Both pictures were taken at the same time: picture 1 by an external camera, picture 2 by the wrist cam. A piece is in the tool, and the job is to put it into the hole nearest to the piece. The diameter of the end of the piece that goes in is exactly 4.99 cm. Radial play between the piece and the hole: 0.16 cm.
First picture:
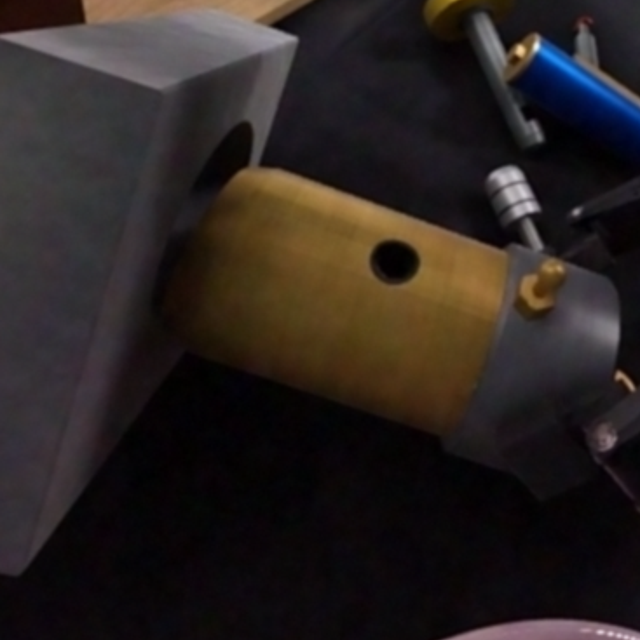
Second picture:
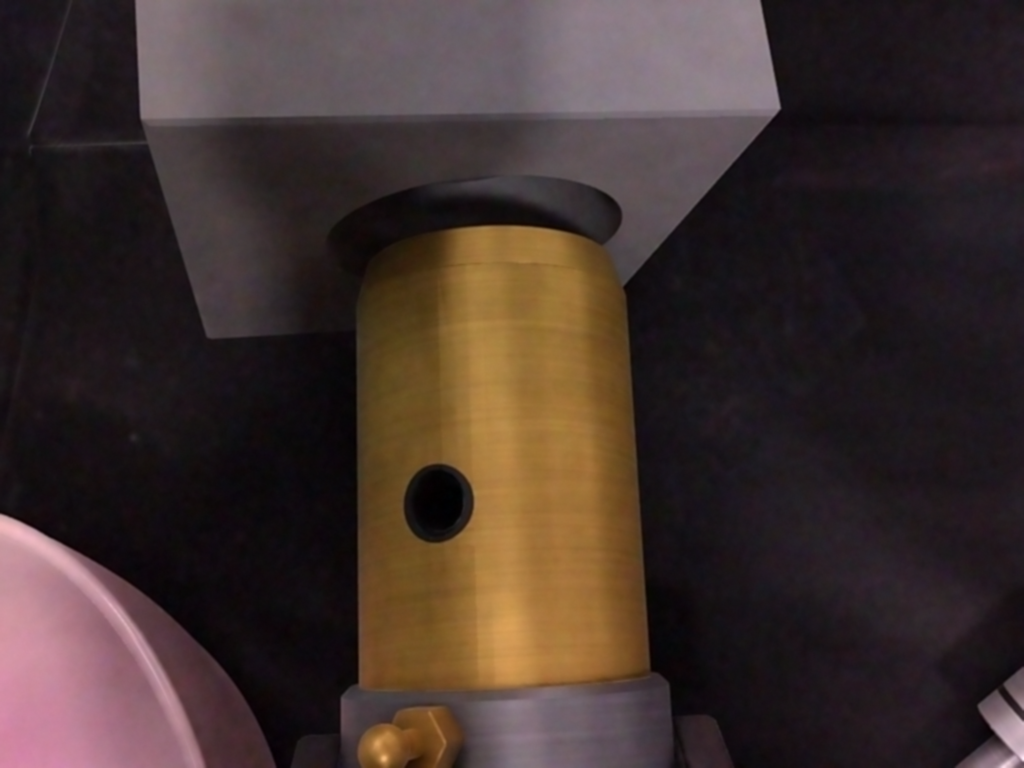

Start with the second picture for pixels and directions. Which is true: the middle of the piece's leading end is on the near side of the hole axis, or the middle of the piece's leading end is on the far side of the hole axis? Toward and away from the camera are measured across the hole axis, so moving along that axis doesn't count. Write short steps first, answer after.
The second picture: leading end at (490, 269), hole at (474, 238)
The first picture: leading end at (214, 247), hole at (208, 217)
Let g be the gap along the axis, d the offset away from the second picture's camera, and s the offset to the right in the second picture
s ≈ 2.1 mm
In the second picture it looks 6.1 mm out along the axis: 0.94 g + 0.35 d = 6.1
In the first picture it looks 6.8 mm across the axis (down is positive): 0.78 d - 0.63 s = 6.8
Solving: g = 2.6 mm, d = 10.4 mm
So: far side

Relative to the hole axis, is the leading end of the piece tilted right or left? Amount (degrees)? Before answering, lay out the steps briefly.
Leading end at (490, 269)
50 mm back along its center line: (500, 536)
If it were straight, that would be at (521, 535)
The difference has a component of 22.0 px left
At about 5.62 px/mm, that's 22.0 / 5.62 = 3.9 mm
Its tail end leans asin(3.9 / 50) = 4° that way, so its leading end points right
So: right, 4°

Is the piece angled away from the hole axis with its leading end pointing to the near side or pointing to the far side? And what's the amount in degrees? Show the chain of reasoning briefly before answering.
If it were straight, the piece would be seen about 71° from end-on
It's seen about 71° from end-on
Its tail end leans 71 - 71 = 0°
So: 0°
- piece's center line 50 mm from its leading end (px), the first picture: (391, 309)
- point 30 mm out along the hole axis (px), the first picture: (323, 251)
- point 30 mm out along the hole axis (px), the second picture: (493, 401)
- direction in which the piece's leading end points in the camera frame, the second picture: [-0.04, -0.98, 0.22]
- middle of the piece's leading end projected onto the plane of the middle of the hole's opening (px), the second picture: (488, 256)
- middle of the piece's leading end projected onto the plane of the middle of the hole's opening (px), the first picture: (204, 244)
